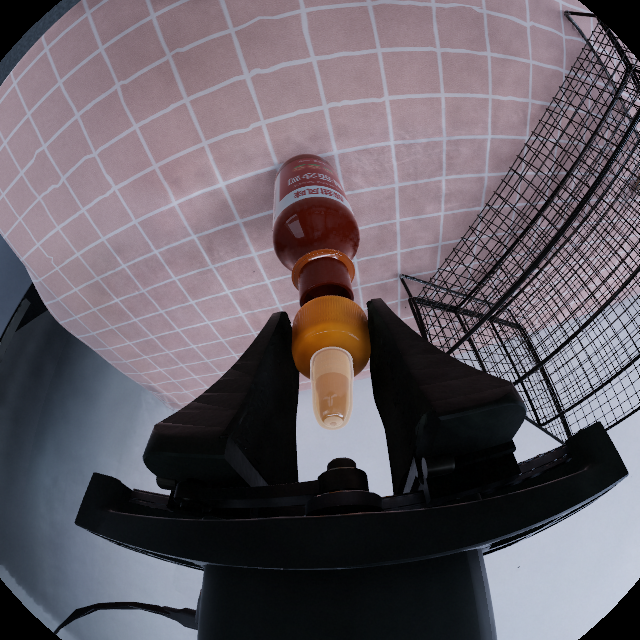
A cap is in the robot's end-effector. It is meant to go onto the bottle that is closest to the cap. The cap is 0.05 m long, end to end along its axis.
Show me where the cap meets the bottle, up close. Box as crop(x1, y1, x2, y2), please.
crop(260, 210, 510, 460)
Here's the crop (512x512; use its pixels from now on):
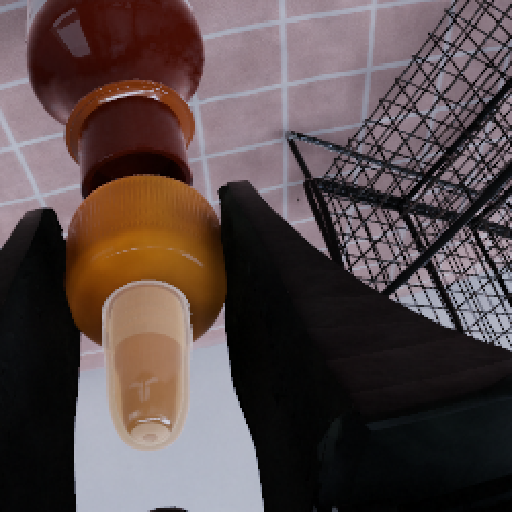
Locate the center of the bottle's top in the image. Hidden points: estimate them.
[137, 188]
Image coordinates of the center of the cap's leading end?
[144, 241]
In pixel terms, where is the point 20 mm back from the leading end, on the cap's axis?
[148, 306]
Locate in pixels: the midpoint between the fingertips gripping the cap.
[143, 243]
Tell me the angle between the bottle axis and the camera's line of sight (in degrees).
47
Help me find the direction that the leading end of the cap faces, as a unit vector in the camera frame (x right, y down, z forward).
[-0.01, -0.56, 0.83]
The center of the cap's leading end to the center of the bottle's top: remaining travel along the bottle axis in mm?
12.6 mm
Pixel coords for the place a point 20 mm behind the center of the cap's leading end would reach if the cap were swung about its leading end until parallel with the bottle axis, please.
[157, 324]
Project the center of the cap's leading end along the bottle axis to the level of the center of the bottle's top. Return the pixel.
[136, 196]
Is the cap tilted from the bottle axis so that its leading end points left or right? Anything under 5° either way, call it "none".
none
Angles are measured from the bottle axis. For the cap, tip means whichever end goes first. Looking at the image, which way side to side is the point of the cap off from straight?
Right
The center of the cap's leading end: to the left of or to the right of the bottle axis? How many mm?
0.4 mm left
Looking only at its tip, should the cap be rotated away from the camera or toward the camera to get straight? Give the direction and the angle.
Toward the camera, 17°
